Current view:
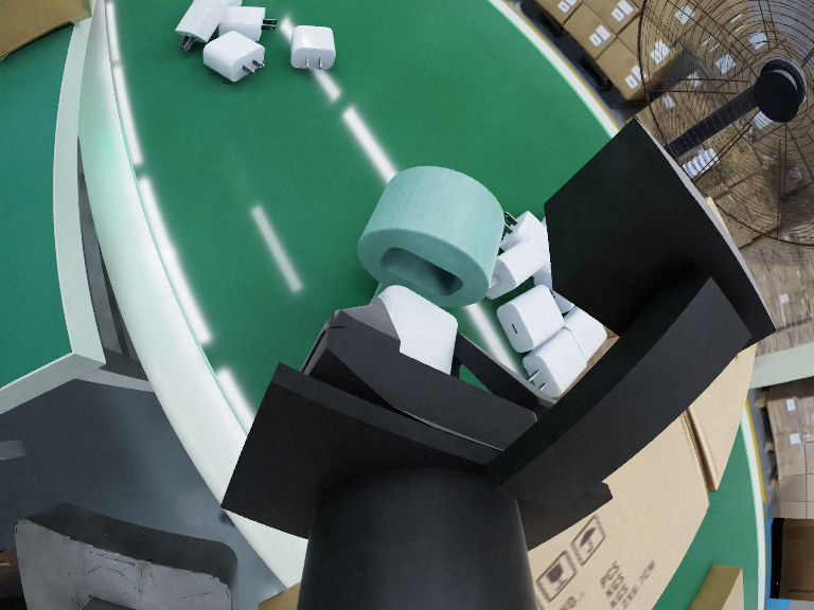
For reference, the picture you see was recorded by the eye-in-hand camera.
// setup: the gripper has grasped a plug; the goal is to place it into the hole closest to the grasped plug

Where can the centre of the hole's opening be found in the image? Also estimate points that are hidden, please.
(420, 273)
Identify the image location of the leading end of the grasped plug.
(415, 313)
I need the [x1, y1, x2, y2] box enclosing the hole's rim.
[379, 247, 463, 296]
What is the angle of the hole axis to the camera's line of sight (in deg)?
62.0
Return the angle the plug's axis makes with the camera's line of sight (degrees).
52.1
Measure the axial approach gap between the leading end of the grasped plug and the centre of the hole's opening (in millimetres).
21.5
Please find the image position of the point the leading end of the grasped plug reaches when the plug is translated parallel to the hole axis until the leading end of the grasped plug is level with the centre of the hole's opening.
(428, 277)
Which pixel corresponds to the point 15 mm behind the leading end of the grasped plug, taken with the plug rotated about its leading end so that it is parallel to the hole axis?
(405, 340)
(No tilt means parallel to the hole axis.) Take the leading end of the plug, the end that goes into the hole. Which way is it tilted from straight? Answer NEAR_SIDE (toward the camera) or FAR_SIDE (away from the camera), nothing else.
FAR_SIDE
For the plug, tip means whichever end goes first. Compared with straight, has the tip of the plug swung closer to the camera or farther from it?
farther
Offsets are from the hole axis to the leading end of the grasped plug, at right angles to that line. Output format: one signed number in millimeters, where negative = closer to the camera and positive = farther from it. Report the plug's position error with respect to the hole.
1.8
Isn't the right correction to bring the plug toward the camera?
Yes
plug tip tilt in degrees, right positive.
-4.7
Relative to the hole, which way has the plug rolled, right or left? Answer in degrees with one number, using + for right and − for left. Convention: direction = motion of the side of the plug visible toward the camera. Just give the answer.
+7.2
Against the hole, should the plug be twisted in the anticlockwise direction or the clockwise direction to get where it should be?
anticlockwise
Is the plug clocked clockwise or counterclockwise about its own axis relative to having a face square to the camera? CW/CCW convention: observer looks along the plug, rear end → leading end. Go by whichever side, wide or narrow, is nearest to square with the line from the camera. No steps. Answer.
Clockwise
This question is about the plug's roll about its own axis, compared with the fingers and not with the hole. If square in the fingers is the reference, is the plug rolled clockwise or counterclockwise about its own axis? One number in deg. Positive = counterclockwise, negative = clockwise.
-5.2
